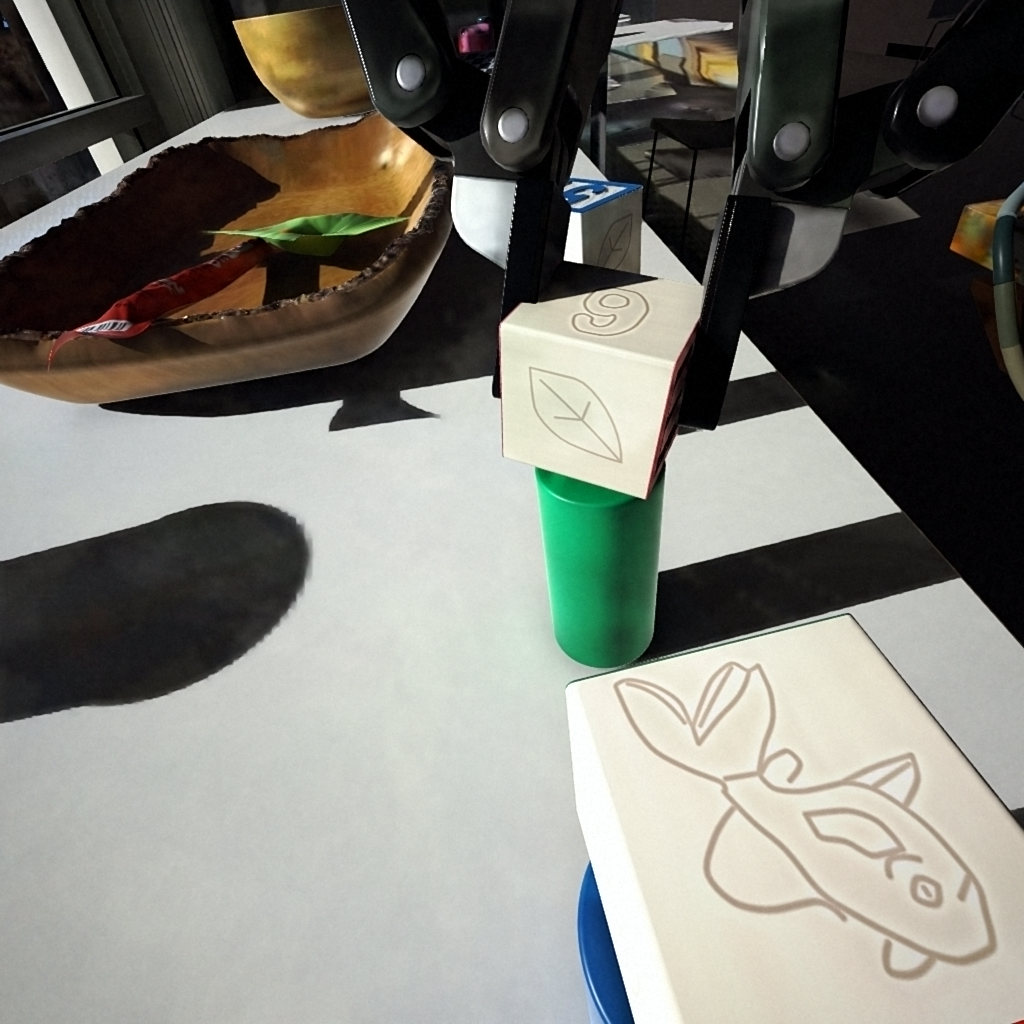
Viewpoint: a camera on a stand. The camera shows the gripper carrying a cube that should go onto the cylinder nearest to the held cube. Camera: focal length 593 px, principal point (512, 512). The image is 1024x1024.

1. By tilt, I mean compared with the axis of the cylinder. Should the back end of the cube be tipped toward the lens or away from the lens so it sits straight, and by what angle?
Away from the lens, 4°

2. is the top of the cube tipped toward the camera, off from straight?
yes

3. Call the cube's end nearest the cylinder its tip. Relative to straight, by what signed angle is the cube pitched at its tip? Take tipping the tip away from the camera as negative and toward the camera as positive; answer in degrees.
-4°

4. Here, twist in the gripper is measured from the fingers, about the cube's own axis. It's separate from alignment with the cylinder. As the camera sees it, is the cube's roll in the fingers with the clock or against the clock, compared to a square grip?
with the clock

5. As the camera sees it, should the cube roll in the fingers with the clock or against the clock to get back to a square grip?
against the clock

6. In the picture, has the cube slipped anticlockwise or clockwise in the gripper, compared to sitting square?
clockwise

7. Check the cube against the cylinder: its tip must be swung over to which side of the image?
Right
